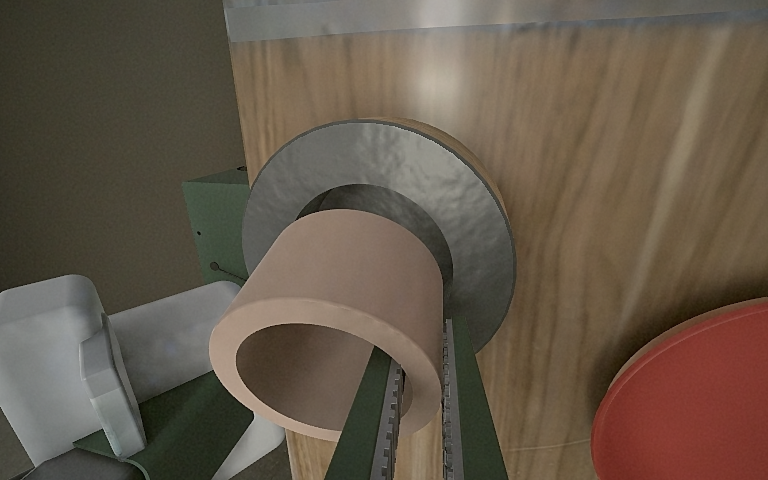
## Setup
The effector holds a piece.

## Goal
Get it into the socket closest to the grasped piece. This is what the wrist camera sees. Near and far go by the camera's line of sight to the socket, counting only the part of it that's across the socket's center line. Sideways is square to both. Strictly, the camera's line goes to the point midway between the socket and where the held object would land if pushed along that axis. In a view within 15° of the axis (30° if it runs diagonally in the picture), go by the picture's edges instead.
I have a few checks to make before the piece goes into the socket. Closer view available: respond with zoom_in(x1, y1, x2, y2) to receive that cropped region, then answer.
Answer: zoom_in(210, 140, 510, 440)
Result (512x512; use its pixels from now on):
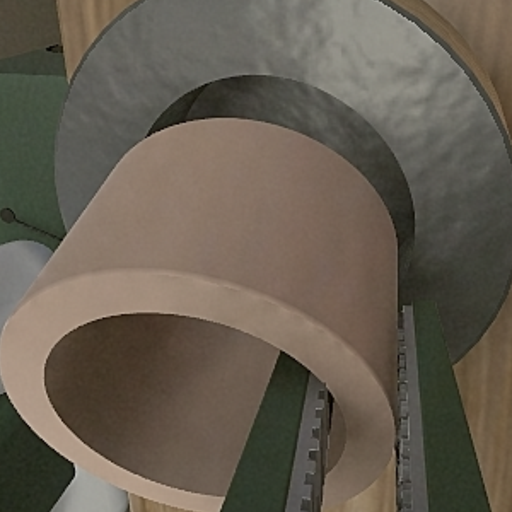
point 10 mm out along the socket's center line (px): [254, 236]
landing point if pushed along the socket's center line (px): [258, 229]
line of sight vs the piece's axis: 44 degrees
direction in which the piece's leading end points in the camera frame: [0.14, -0.57, 0.81]
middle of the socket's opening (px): [265, 220]
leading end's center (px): [247, 246]
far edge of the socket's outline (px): [201, 313]
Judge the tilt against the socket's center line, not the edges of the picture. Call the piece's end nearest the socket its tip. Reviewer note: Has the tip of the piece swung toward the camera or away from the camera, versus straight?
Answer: The tip has swung 8° toward the camera.
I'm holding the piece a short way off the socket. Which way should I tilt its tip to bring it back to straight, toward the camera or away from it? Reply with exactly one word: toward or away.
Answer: away
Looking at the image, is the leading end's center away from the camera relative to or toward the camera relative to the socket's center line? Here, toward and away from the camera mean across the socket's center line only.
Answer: away
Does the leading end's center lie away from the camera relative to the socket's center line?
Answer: yes
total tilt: 14 degrees
